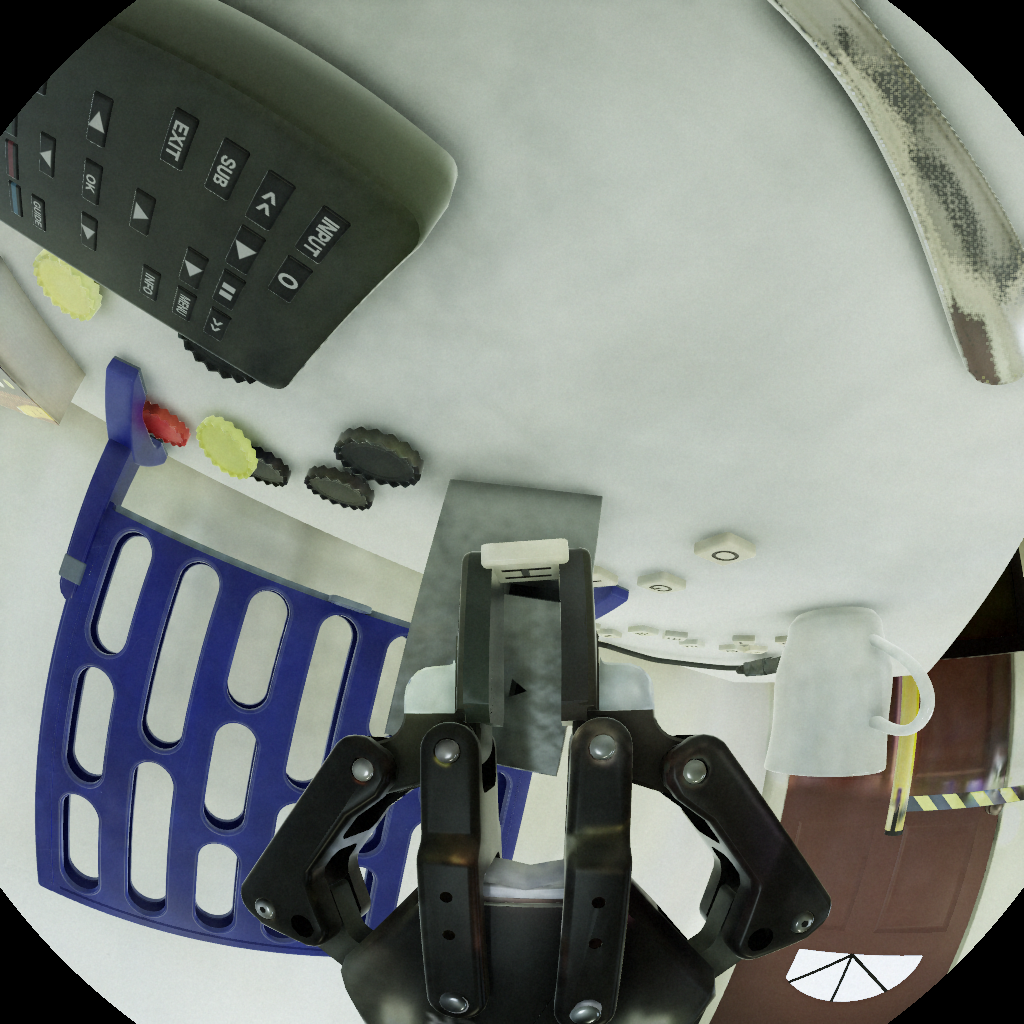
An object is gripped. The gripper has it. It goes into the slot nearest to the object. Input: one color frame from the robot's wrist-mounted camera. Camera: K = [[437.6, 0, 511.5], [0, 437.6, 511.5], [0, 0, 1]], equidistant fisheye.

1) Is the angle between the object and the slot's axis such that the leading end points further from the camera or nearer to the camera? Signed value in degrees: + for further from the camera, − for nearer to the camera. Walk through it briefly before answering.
If it were straight, the object would be seen about 18° from end-on
It's seen about 14° from end-on
Its tail end leans 18 - 14 = 4° nearer to the camera, so its leading end points further from the camera
Answer: 4

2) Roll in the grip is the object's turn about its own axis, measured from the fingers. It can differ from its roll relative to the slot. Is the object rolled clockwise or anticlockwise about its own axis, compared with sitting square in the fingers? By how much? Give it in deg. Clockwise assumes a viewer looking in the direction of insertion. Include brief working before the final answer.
Across its leading end, its midline runs from [492, 574] to [566, 570]
Square in the fingers, that would run from [492, 573] to [566, 571]
So it's rolled about 2° anticlockwise
Answer: Anticlockwise, 2 deg

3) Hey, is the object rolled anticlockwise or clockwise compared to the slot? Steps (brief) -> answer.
Across its leading end, its midline runs from [492, 574] to [566, 570]
Matched to the slot, that would run from [493, 566] to [566, 578]
So it's rolled about 13° anticlockwise
Answer: Anticlockwise

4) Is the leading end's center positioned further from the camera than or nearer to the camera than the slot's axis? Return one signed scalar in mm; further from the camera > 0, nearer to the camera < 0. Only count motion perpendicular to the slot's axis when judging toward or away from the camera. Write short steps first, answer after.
Leading end at [529, 572], slot at [535, 588]
Gap along the axis ≈ 26.7 mm
Pushed straight in, it lands at [538, 597]
Its miss has a component of 9.6 px nearer to the camera
Scale that way ≈ 3.05 px/mm
Offset = 9.6 / 3.05 = 3.1 mm
Answer: -3.1

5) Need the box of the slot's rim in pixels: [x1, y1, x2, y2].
[501, 573, 569, 602]

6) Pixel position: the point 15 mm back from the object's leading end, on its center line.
[525, 556]

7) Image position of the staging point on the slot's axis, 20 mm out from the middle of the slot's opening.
[528, 569]
